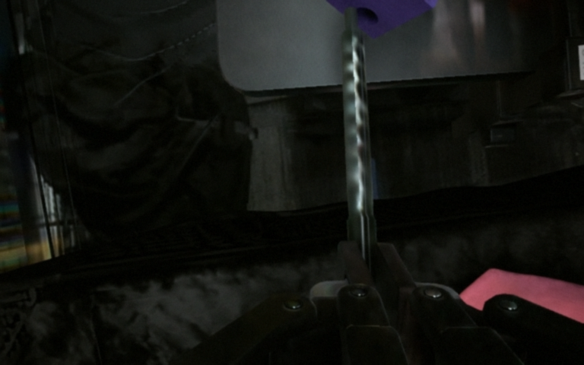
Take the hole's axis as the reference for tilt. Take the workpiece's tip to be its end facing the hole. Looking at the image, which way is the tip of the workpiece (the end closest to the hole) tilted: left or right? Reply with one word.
left
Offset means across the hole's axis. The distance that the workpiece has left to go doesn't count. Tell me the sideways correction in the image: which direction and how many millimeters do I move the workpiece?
Right, 7.3 mm
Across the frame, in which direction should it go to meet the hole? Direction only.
right
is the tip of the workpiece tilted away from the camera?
yes
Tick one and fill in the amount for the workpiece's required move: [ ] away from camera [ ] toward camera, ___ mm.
Away from camera, 2.5 mm
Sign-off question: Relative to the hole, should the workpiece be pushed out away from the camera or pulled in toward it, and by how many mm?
Out away from the camera, 2.5 mm
